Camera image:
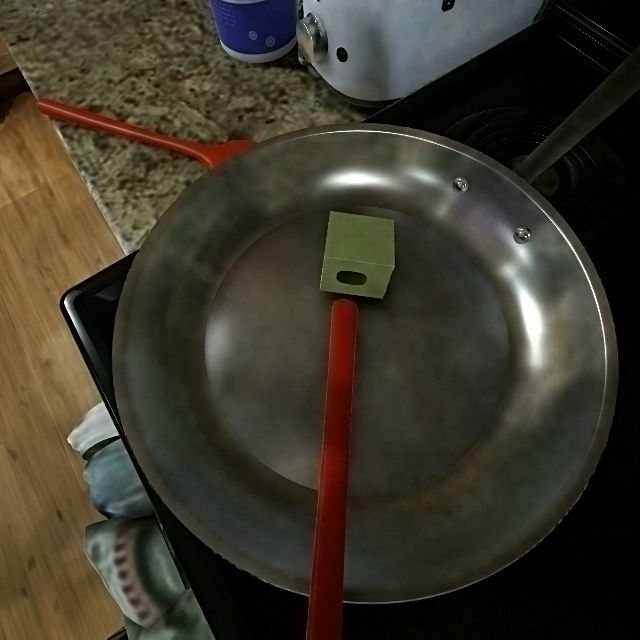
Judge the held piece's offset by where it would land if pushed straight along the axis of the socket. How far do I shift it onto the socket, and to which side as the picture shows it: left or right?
3 mm to the right
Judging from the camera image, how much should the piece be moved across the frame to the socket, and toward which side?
3 mm toward the right
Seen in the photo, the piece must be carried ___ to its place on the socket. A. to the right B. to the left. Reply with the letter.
A
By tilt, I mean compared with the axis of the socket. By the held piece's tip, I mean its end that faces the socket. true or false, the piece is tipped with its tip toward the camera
false
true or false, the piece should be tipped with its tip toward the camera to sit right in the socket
true
